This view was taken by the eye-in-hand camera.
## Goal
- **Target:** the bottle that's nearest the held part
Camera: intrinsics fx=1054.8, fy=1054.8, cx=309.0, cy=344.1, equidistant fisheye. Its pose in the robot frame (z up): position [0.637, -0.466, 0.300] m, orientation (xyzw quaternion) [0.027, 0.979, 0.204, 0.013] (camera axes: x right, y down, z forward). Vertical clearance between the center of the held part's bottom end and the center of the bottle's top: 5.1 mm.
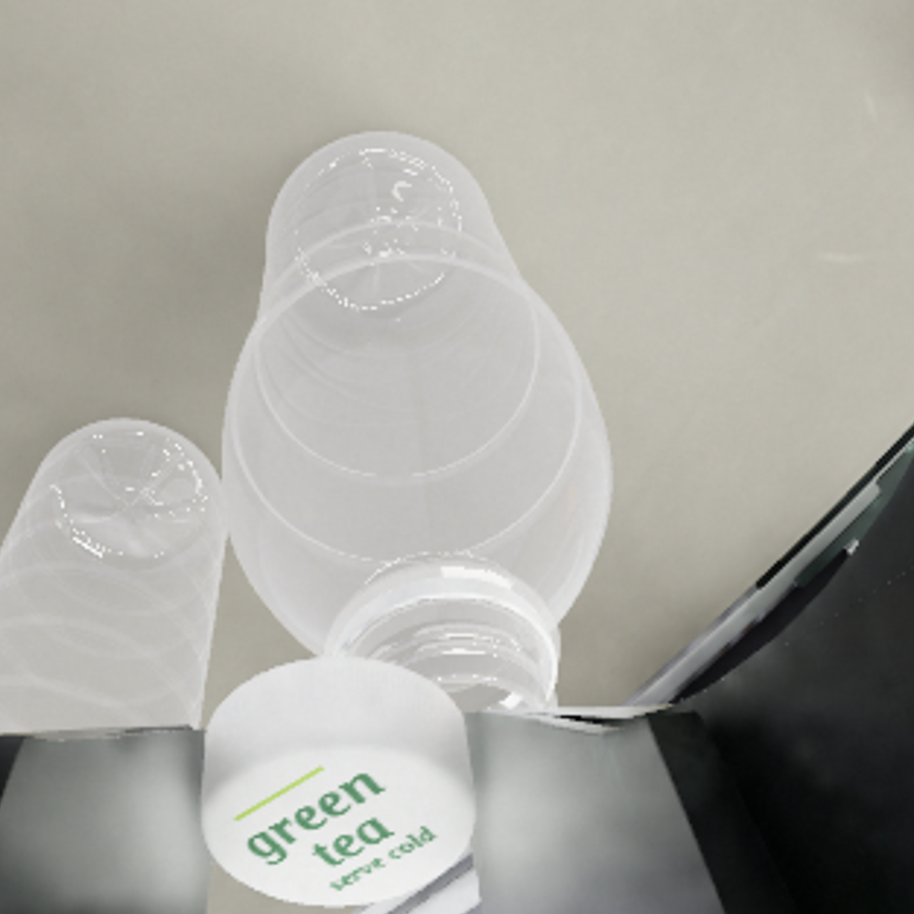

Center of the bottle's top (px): (453, 748)
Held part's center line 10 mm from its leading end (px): (338, 817)
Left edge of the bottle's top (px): (351, 756)
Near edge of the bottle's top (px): (452, 673)
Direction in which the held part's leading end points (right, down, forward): [-0.01, -0.42, 0.91]
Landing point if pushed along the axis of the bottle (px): (335, 721)
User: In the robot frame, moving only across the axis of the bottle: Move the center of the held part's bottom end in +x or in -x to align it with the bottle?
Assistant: -x
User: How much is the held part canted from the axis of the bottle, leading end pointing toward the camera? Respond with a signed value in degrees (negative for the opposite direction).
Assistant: 1.5
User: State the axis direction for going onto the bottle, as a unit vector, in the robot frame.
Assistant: [0.00, 0.00, -1.00]
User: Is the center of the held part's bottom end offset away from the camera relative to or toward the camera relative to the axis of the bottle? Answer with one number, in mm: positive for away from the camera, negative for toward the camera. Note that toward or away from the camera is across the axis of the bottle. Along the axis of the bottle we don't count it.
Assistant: -6
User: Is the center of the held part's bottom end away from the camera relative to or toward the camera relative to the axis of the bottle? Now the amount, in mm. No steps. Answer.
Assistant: Toward, 6 mm
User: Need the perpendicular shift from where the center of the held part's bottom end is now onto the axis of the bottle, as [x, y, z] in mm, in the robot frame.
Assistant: [-14.2, 5.6, 0.0]
